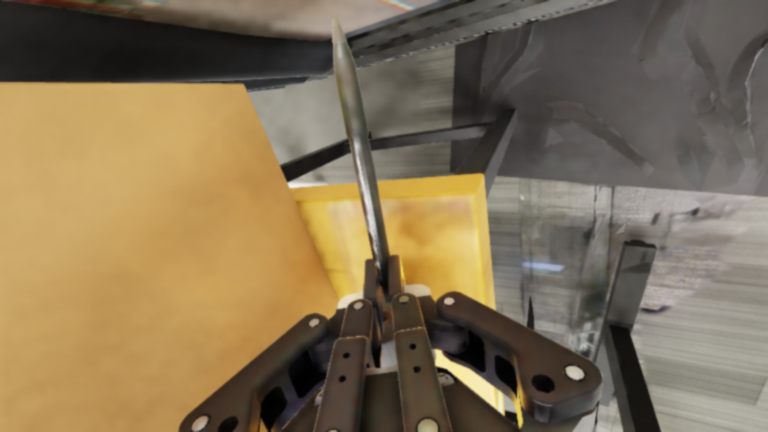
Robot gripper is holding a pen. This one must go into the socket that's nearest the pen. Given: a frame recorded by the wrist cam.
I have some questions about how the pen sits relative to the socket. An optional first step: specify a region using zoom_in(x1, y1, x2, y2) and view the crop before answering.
zoom_in(360, 260, 460, 360)
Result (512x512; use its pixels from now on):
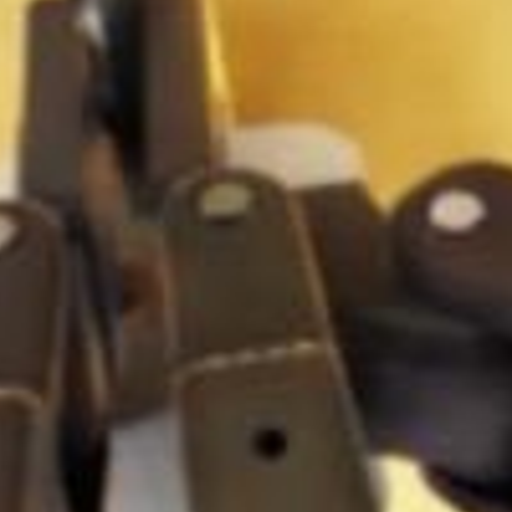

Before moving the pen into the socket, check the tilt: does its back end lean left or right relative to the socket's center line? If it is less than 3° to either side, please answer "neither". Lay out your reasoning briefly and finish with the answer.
Leading end at (153, 204)
20 mm back along its center line: (123, 50)
If it were straight, that would be at (96, 53)
The difference has a component of 26.4 px right
At about 9.14 px/mm, that's 26.4 / 9.14 = 2.9 mm
Its back end leans asin(2.9 / 20) = 8° that way, so its leading end points left
=> Right

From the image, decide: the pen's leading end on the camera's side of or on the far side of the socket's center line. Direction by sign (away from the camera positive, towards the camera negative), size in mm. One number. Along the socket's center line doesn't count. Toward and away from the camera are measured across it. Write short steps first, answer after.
Leading end at (153, 204), socket at (109, 292)
Gap along the axis ≈ 11.3 mm
Pushed straight in, it lands at (184, 285)
Its miss has a component of 23.2 px towards the camera
Scale that way ≈ 4.9 px/mm
Offset = 23.2 / 4.9 = 4.7 mm
=> -4.7
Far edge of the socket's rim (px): (101, 267)
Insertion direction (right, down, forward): [0.32, 0.90, 0.28]
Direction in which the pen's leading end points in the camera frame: [0.17, 0.93, 0.33]
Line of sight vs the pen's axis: 56°
